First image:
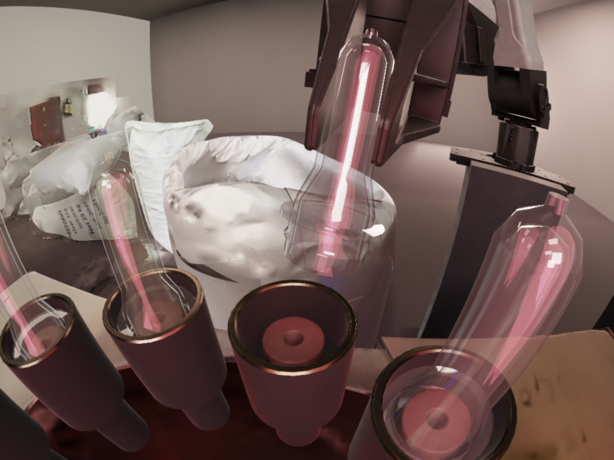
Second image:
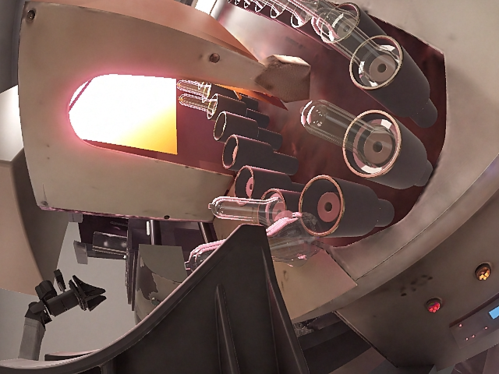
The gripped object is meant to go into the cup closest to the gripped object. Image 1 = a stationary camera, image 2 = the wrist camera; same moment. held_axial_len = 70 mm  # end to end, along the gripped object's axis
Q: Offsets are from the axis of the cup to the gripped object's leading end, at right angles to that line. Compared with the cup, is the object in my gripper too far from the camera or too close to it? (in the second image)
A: It's too close to the camera.
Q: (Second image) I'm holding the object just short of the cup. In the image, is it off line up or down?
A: down
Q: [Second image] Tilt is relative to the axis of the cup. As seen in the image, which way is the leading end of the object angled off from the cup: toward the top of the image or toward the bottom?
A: top
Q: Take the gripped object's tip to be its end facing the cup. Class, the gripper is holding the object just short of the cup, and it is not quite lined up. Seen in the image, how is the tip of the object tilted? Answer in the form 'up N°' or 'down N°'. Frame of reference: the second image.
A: up 14°
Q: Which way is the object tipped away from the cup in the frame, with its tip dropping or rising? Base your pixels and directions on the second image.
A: rising
